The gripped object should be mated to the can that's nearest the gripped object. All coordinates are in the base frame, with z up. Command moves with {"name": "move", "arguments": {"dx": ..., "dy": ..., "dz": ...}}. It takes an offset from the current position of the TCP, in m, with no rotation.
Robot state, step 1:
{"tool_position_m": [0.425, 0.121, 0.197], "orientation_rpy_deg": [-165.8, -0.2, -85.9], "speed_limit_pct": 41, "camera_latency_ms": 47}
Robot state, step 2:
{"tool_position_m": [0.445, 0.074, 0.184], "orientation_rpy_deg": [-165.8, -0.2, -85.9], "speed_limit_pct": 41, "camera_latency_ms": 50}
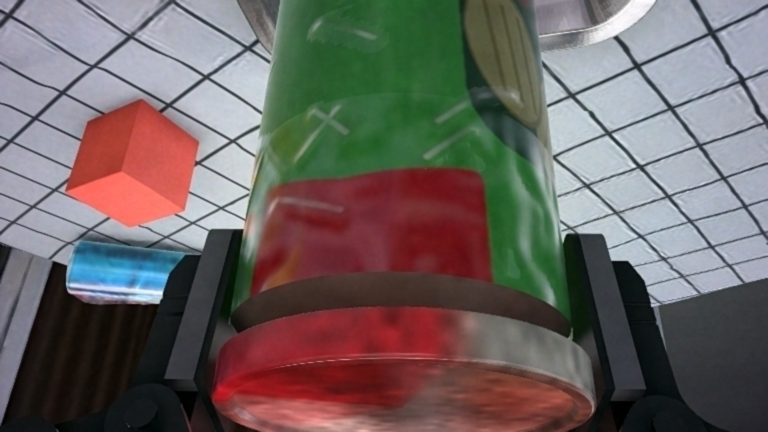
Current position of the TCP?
[0.445, 0.074, 0.184]
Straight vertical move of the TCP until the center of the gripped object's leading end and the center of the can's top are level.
{"name": "move", "arguments": {"dx": 0.000, "dy": 0.000, "dz": -0.009}}
